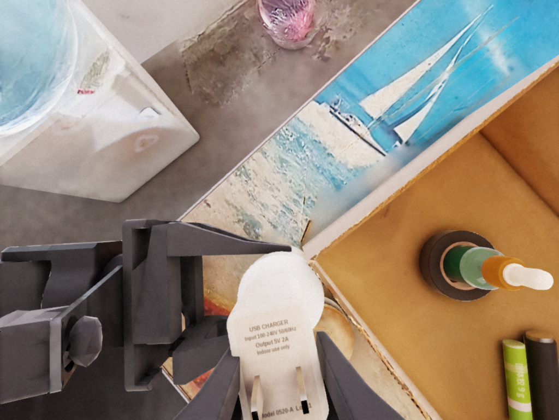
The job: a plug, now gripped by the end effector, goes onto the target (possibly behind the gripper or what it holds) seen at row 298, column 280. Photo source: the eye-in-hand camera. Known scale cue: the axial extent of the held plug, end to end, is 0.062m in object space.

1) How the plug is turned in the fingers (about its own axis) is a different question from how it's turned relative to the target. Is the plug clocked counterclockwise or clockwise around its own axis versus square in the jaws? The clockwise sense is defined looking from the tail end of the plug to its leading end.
counterclockwise
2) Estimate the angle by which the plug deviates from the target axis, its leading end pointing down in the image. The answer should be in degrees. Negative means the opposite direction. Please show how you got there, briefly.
Leading end at (277, 318)
50 mm back along its center line: (277, 371)
If it were straight, that would be at (267, 372)
The difference has a component of 0.9 px up in the image
At about 3.52 px/mm, that's 0.9 / 3.52 = 0.3 mm
Its tail end leans asin(0.3 / 50) = 0° that way
Answer: 0
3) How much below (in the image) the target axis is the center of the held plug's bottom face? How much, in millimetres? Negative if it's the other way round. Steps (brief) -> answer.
Leading end at (277, 318), target at (280, 298)
Gap along the axis ≈ 27.3 mm
Pushed straight on, it lands at (279, 302)
Its miss has a component of 4.1 px down in the image
Scale that way ≈ 1.77 px/mm
Offset = 4.1 / 1.77 = 2.3 mm
Answer: +2.3
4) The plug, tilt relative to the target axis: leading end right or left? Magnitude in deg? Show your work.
Leading end at (277, 318)
50 mm back along its center line: (277, 371)
If it were straight, that would be at (267, 372)
The difference has a component of 9.6 px right
At about 3.37 px/mm, that's 9.6 / 3.37 = 2.8 mm
Its tail end leans asin(2.8 / 50) = 3° that way, so its leading end points left
Answer: left, 3°
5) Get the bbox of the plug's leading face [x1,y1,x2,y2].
[242, 271, 312, 365]
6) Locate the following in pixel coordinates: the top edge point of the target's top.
(280, 254)
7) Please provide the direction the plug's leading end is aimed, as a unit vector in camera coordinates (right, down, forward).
[-0.01, 0.08, 1.00]
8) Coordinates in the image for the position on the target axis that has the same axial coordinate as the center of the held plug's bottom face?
(277, 313)
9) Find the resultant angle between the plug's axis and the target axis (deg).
3°
